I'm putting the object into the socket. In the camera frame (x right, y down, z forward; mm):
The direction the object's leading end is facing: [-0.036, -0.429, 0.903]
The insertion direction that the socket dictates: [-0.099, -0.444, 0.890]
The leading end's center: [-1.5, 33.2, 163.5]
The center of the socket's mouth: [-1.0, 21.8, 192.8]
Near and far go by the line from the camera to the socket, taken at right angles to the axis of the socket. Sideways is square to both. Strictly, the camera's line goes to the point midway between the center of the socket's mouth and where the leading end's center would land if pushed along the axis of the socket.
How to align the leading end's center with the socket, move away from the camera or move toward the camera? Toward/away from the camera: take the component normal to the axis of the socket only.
away
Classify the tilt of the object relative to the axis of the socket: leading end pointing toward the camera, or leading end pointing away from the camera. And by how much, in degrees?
away, 2°
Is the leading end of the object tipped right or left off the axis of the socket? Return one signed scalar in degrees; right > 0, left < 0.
3
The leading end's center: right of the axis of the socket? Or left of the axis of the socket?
left
